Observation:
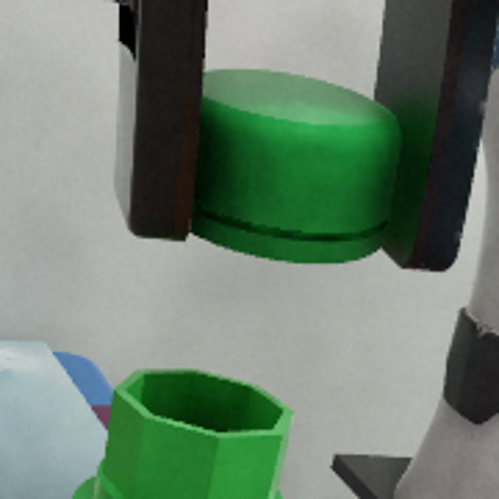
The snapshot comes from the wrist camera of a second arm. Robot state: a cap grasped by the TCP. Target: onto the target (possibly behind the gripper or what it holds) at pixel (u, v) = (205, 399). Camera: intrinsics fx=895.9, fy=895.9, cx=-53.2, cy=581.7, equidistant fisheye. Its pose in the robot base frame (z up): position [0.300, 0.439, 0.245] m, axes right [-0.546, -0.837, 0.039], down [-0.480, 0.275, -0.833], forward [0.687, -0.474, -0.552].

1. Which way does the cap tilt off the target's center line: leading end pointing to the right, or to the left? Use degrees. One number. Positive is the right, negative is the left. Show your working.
Leading end at (273, 213)
10 mm back along its center line: (282, 142)
If it were straight, that would be at (283, 139)
The difference has a component of 0.9 px to the left
At about 7.9 px/mm, that's 0.9 / 7.9 = 0.1 mm
Its tail end leans asin(0.1 / 10) = 1° that way, so its leading end points to the right
=> 1

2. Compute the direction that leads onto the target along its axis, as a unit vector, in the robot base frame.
[0.00, 0.00, -1.00]

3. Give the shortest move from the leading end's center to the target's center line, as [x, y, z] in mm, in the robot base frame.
[-1.1, 9.5, 0.0]

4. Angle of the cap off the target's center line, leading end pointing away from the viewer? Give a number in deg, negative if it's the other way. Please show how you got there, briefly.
If it were straight, the cap would be seen about 82° from end-on
It's seen about 68° from end-on
Its tail end leans 82 - 68 = 14° toward the viewer, so its leading end points away from the viewer
=> 14

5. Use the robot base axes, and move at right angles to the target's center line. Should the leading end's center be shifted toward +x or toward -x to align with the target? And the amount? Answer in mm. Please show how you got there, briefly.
Move to the right ≈ -4.9 mm, along [-0.80, -0.61, 0.00]
Move away from the viewer ≈ -8.2 mm, along [0.61, -0.80, 0.00]
x: -4.9 × -0.8 + -8.2 × 0.61 = -1.1 mm
=> 1.1 mm -x

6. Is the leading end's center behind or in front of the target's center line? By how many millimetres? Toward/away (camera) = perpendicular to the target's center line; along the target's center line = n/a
8.2 mm behind

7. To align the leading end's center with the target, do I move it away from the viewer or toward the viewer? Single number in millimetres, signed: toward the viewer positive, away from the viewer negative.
8.2

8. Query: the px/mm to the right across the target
7.6

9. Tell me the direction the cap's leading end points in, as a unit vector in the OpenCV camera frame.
[0.06, 0.68, 0.73]

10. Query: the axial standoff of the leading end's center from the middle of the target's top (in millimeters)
24.7

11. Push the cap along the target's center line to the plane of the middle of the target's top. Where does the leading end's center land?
(244, 387)

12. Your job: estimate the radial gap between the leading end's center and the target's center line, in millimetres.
9.6
